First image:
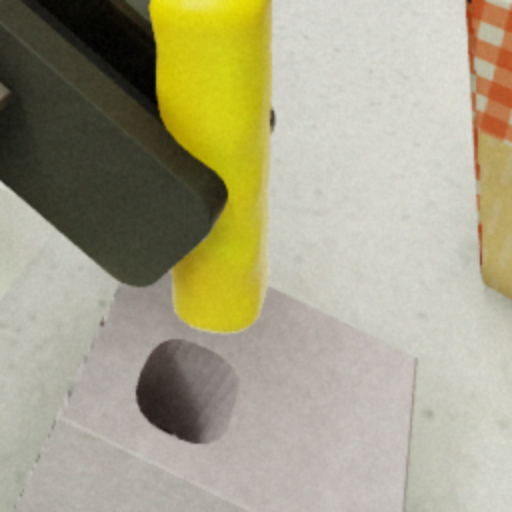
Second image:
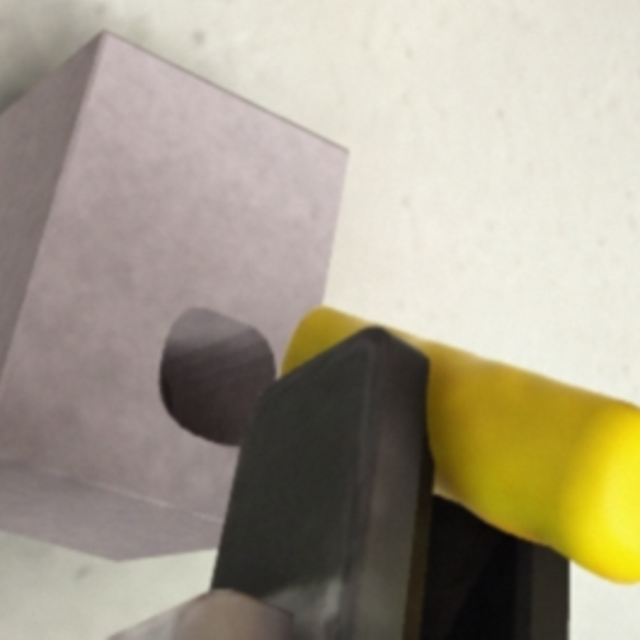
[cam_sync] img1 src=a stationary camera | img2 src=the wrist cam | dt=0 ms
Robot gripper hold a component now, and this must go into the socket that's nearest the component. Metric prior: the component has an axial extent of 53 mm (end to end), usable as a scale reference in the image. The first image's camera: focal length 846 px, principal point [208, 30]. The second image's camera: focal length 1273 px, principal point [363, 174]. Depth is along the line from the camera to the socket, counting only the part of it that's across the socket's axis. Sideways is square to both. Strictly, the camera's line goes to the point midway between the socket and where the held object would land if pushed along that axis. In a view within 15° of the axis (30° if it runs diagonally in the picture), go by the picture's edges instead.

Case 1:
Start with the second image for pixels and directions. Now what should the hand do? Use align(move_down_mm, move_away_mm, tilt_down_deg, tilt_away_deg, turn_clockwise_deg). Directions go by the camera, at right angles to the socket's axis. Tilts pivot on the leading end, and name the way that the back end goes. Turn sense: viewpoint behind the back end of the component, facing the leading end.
align(-2.4, 1.3, -18, 13, 0)
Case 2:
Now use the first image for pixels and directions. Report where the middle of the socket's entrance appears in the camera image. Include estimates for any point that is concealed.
[189, 389]
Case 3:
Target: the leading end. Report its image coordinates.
[222, 306]
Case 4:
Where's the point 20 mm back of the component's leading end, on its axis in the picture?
[218, 201]
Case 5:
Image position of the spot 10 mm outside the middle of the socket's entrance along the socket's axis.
[210, 357]
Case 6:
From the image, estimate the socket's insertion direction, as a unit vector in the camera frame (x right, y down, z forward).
[-0.33, 0.74, 0.59]
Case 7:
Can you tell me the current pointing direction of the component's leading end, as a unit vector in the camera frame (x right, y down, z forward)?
[0.03, 0.85, 0.52]
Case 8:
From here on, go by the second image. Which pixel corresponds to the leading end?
[322, 365]
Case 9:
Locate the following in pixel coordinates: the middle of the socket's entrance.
[220, 375]
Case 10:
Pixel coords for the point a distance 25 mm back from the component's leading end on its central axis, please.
[445, 417]
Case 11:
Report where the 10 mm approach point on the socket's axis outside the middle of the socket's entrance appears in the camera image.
[263, 361]
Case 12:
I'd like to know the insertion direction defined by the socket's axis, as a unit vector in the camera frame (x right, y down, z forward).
[-0.60, 0.29, 0.75]
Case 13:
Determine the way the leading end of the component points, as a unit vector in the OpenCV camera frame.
[-0.49, -0.06, 0.87]
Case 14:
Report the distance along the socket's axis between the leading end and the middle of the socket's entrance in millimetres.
22.4 mm
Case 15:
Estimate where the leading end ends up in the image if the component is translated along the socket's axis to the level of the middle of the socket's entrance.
[217, 396]
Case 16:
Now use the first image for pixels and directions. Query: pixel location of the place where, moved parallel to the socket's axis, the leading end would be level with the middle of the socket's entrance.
[173, 383]
